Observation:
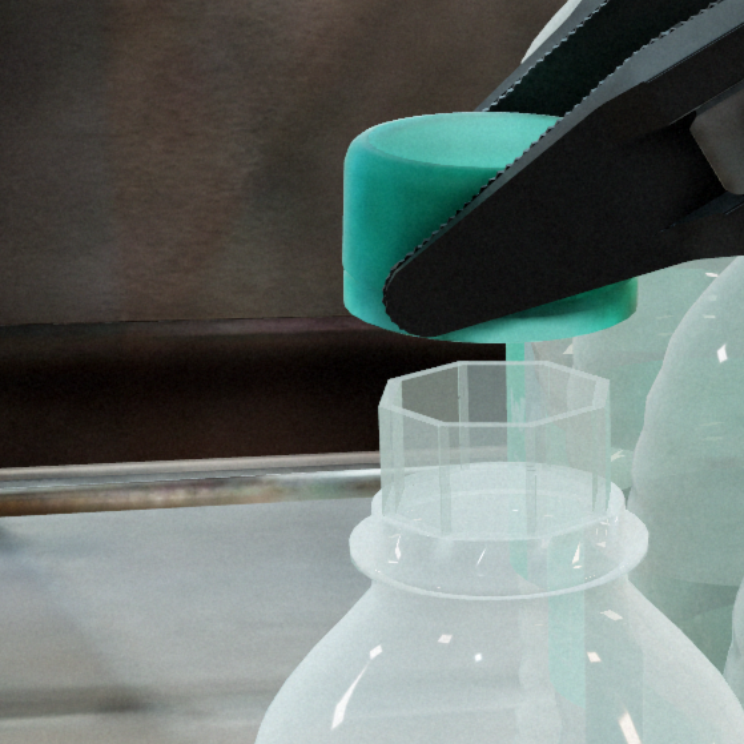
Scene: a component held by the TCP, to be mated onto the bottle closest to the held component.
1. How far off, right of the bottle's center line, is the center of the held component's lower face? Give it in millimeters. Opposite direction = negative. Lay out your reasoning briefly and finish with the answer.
Bottom at (490, 305), bottle at (495, 392)
Gap along the axis ≈ 9.3 mm
Pushed straight on, it lands at (492, 390)
Its miss has a component of 2.7 px left
Scale that way ≈ 9.48 px/mm
Offset = 2.7 / 9.48 = 0.3 mm
Answer: -0.3

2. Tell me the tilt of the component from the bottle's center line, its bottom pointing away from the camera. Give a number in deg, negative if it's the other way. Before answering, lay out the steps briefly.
If it were straight, the component would be seen about 75° from end-on
It's seen about 75° from end-on
Its top leans 75 - 75 = 0°
Answer: 0

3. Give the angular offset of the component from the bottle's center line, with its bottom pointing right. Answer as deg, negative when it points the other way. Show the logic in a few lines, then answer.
Bottom at (490, 305)
10 mm back along its center line: (491, 211)
If it were straight, that would be at (488, 211)
The difference has a component of 3.5 px right
At about 9.63 px/mm, that's 3.5 / 9.63 = 0.4 mm
Its top leans asin(0.4 / 10) = 2° that way, so its bottom points left
Answer: -2

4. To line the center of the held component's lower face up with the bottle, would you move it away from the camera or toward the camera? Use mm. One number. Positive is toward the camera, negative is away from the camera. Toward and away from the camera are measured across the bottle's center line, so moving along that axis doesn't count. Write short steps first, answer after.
Bottom at (490, 305), bottle at (495, 392)
Gap along the axis ≈ 9.3 mm
Pushed straight on, it lands at (492, 390)
Its miss has a component of 2.3 px away from the camera
Scale that way ≈ 2.72 px/mm
Offset = 2.3 / 2.72 = 0.8 mm
Answer: 0.8

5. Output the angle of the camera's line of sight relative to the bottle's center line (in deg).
73°
